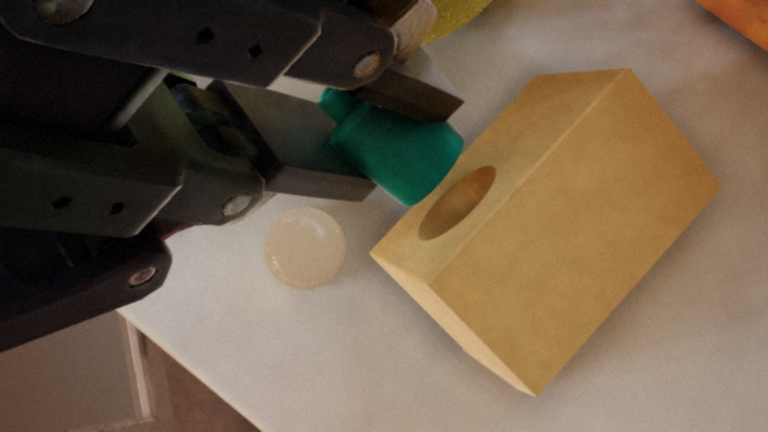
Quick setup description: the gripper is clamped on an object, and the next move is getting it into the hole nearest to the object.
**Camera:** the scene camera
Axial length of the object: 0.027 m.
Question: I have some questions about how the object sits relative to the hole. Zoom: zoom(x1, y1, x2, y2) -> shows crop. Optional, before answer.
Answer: zoom(290, 20, 550, 280)
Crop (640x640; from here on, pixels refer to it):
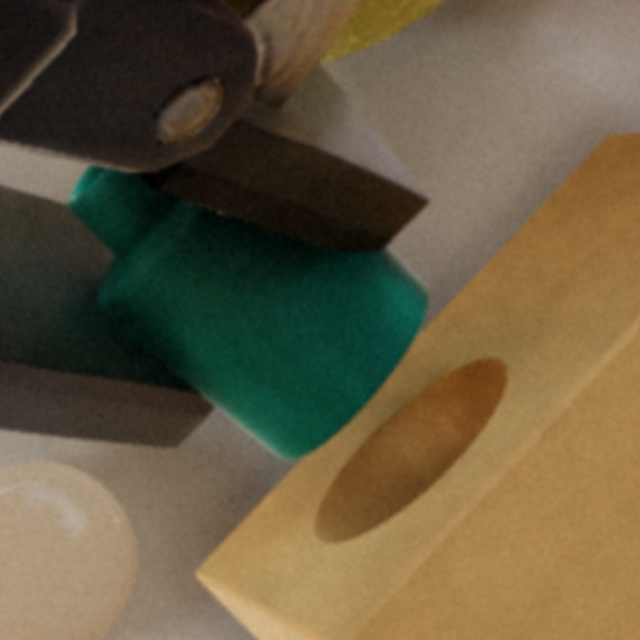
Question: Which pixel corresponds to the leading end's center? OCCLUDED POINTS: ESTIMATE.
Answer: x=358, y=375
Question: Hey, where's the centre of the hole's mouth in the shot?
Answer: x=410, y=449
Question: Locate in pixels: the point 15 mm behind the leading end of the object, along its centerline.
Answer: x=223, y=255
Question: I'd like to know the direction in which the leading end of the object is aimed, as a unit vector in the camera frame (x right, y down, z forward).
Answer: [0.73, 0.62, 0.27]
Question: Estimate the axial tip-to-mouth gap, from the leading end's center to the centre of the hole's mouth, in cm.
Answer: 0.56
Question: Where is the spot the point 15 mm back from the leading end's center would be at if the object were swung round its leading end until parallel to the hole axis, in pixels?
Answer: x=236, y=243
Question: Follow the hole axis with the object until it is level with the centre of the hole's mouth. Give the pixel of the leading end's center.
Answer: x=402, y=423
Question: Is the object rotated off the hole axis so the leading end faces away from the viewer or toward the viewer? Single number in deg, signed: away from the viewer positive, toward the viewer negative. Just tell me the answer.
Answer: -1
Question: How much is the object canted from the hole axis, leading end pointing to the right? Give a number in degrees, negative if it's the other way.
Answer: 5
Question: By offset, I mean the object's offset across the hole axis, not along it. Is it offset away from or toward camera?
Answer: Away
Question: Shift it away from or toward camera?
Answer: Toward
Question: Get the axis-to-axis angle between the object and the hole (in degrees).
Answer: 6
